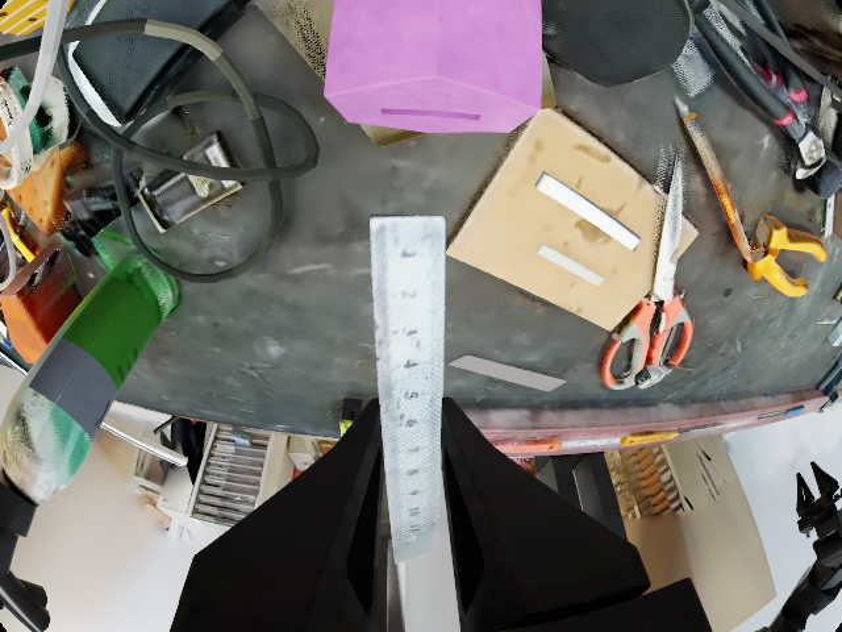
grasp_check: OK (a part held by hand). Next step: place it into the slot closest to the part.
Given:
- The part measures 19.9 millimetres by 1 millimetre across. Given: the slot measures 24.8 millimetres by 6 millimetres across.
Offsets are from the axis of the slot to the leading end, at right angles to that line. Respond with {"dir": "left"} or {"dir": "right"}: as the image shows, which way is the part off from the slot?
{"dir": "left"}

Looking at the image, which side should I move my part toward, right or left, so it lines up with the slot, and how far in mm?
Right, 4.0 mm

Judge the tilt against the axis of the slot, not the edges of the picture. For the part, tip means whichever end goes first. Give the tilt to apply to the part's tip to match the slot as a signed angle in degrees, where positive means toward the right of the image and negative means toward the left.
+3.6°

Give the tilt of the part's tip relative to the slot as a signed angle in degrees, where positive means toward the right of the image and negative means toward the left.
-3.6°
